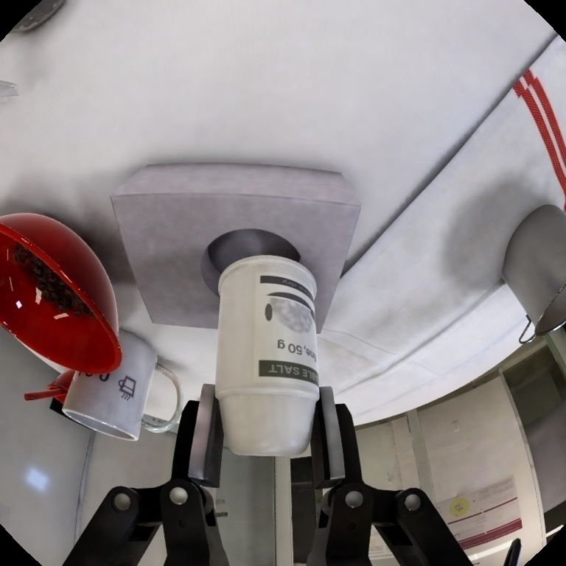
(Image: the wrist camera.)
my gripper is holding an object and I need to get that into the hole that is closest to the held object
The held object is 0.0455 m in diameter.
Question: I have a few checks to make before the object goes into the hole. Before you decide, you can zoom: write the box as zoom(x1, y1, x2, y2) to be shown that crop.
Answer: zoom(90, 120, 430, 460)
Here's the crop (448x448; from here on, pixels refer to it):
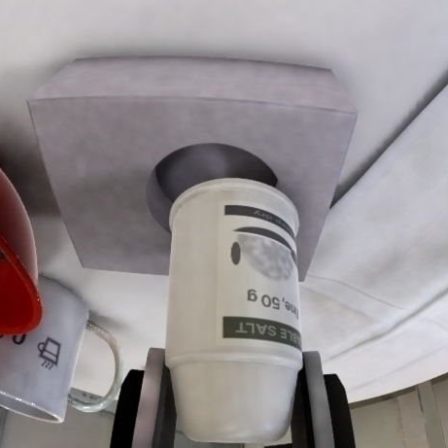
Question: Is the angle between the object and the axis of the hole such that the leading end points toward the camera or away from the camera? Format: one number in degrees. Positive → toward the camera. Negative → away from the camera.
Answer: 8
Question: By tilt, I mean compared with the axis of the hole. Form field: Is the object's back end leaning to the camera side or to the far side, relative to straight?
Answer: The back end leans 8° to the far side.
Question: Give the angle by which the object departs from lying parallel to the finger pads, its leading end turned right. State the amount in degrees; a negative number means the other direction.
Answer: 0
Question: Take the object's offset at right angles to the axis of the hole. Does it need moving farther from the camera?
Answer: No.
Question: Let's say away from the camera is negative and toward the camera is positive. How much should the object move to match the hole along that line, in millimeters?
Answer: +4 mm
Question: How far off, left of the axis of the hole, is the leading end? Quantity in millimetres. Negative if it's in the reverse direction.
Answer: -8
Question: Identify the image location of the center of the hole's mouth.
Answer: (213, 202)
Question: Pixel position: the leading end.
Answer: (233, 223)
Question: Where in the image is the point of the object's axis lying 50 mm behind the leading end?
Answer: (230, 365)
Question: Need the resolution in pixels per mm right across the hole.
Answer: 2.8
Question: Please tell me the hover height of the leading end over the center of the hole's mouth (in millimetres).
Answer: 6 mm
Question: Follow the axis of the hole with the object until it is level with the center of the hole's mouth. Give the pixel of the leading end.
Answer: (234, 210)
